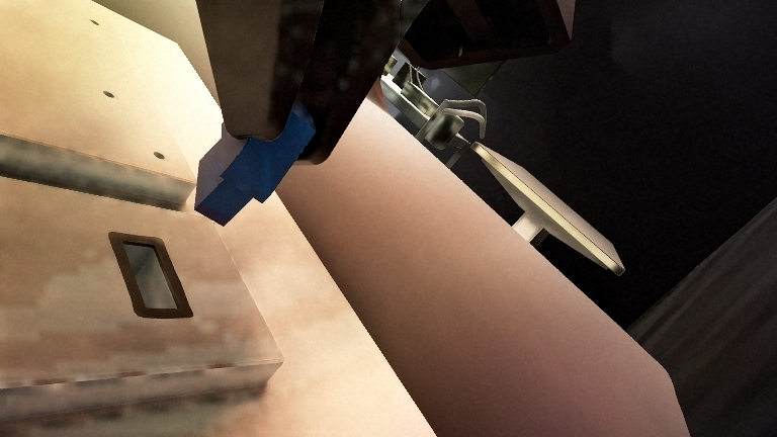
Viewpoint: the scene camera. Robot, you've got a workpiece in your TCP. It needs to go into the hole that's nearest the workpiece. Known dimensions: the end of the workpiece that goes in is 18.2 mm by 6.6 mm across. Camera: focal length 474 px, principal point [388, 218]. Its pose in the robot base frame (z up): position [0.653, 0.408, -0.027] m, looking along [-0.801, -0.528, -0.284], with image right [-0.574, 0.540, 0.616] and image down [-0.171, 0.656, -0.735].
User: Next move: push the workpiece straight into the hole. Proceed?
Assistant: Not yet. Swing the workpiece's upper end 9° to the left, pivoting on its leading end. Turn it 21° anticlockwise, as seen from its upper end. Move the workpiece 0.8 mm to the left and 3.8 mm nearer to the camera. Then guide it straight in.

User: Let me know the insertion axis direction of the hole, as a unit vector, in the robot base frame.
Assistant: [0.00, 0.00, -1.00]

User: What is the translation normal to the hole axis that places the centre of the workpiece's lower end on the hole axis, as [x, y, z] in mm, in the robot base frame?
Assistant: [2.9, 2.6, 0.0]

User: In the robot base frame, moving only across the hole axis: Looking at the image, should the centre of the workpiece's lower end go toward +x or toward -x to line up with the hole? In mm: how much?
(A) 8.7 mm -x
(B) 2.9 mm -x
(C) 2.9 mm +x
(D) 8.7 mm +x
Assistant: C

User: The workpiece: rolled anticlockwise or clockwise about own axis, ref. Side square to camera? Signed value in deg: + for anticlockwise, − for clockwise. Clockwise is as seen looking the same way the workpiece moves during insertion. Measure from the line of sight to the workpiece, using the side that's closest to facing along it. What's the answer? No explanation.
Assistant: 21
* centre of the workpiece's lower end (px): [210, 192]
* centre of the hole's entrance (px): [150, 273]
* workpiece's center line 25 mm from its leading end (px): [293, 108]
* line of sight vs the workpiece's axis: 62°
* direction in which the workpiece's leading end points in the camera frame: [-0.73, 0.63, 0.26]
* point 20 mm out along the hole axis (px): [198, 203]
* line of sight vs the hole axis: 53°
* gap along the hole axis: 21.7 mm
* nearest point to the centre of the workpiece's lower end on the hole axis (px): [202, 197]
